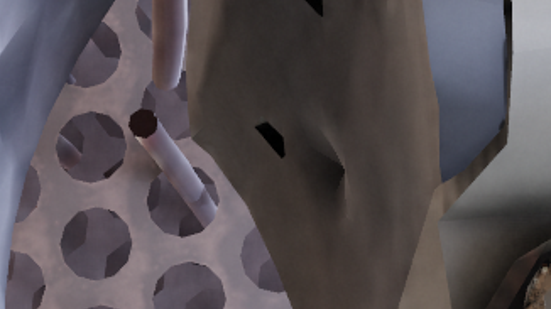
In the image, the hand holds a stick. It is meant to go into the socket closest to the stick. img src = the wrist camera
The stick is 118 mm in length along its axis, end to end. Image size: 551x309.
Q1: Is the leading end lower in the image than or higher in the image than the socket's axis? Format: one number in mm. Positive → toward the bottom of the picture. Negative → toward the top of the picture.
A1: 0

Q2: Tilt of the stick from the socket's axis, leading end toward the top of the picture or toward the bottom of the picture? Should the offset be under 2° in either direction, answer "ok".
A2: ok

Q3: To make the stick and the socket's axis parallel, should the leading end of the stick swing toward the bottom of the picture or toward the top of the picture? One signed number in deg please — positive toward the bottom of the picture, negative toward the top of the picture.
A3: -1

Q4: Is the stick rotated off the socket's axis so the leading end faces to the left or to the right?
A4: Left
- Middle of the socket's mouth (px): (176, 104)
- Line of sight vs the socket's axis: 11°
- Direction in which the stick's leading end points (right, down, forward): [0.07, 0.27, 0.96]

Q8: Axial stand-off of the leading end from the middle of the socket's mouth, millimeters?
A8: Unclear when looking along the axis: about 5 to 28 mm. A look from the side would settle it.
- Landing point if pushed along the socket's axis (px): (181, 107)
